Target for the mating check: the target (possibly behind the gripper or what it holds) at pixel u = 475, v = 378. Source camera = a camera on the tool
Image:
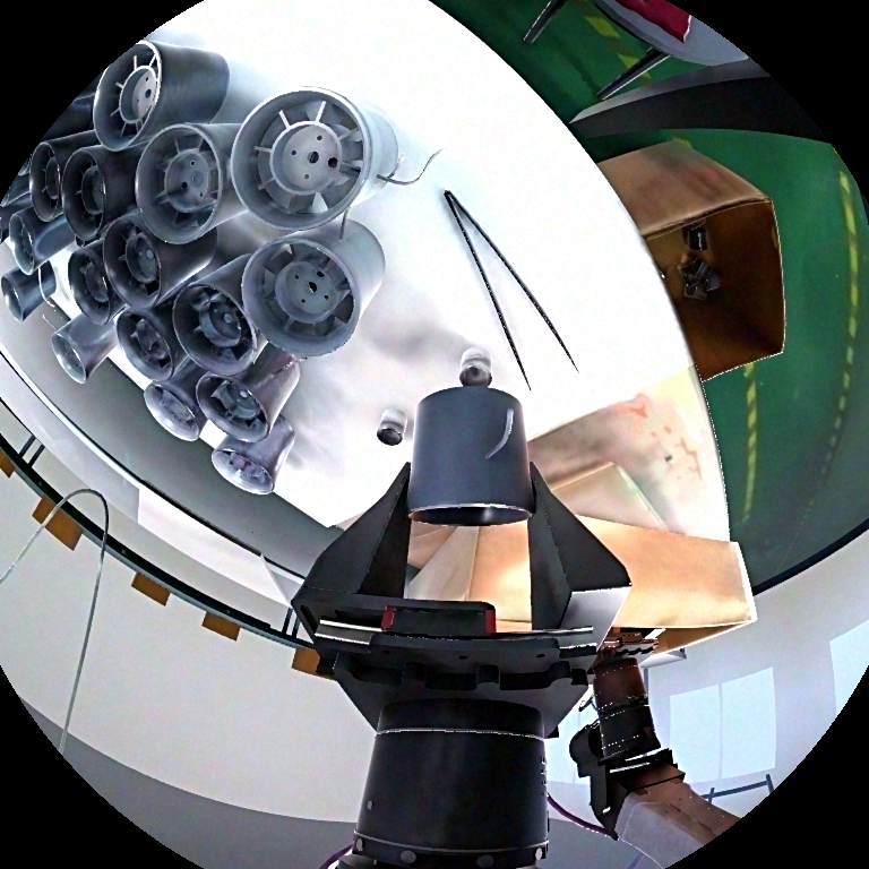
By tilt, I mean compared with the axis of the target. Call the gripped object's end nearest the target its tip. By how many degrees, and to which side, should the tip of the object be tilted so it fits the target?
5° to the right
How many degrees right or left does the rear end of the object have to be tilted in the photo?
5° left.
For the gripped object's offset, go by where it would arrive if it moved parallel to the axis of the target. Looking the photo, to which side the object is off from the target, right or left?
Left
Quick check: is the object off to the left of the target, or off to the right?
It's off to the left.
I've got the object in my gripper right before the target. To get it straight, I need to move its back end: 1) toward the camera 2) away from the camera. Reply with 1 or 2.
1
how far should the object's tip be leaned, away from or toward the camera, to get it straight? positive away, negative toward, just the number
+21°
